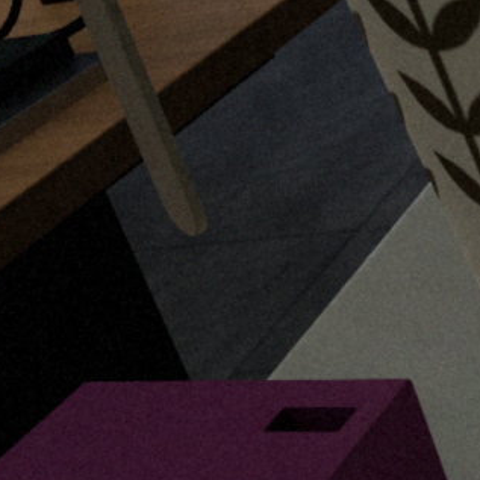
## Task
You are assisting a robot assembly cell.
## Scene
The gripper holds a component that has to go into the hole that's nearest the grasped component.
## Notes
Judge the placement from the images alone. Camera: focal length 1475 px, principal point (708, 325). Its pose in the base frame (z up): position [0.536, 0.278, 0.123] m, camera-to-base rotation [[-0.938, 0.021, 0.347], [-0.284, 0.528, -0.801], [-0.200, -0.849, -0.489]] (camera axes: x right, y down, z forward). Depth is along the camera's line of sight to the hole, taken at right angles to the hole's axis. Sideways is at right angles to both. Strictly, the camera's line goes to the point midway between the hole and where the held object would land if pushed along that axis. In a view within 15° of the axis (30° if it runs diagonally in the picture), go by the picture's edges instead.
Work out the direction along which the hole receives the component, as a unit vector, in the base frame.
[0.00, 0.00, -1.00]
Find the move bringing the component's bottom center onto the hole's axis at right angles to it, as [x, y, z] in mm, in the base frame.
[-2.7, -2.5, 0.0]
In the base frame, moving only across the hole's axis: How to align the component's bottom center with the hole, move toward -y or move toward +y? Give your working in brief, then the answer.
Move to the right ≈ 3.7 mm, along [-0.75, -0.67, 0.00]
Move away from the viewer ≈ 0.1 mm, along [0.67, -0.75, 0.00]
y: 3.7 × -0.67 + 0.1 × -0.75 = -2.6 mm
=> -y
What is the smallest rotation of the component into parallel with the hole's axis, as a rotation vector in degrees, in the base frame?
[0, 0, 0]
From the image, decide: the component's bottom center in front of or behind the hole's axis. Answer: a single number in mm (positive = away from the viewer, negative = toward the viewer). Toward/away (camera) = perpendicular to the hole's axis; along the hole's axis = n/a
-0.1
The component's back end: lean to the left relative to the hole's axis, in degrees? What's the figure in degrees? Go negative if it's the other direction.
0
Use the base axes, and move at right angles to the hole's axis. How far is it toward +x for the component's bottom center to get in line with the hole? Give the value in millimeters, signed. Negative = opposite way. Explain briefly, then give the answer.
Move to the right ≈ 3.7 mm, along [-0.75, -0.67, 0.00]
Move away from the viewer ≈ 0.1 mm, along [0.67, -0.75, 0.00]
x: 3.7 × -0.75 + 0.1 × 0.67 = -2.7 mm
=> -2.7
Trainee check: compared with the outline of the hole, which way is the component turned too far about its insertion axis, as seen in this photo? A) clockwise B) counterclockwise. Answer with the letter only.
A
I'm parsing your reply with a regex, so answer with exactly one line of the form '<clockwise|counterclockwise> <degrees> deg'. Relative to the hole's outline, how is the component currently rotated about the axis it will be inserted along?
clockwise 26 deg
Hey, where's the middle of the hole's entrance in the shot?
(310, 419)
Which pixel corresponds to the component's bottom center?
(194, 233)
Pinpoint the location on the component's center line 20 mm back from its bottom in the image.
(118, 53)
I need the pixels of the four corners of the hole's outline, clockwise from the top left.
(283, 407), (358, 407), (337, 432), (261, 431)
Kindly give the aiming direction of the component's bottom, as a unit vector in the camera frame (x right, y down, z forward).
[0.20, 0.85, 0.49]
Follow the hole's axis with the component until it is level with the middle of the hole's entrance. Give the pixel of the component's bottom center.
(278, 432)
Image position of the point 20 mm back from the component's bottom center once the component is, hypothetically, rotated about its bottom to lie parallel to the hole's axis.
(118, 52)
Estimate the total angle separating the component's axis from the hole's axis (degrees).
0°
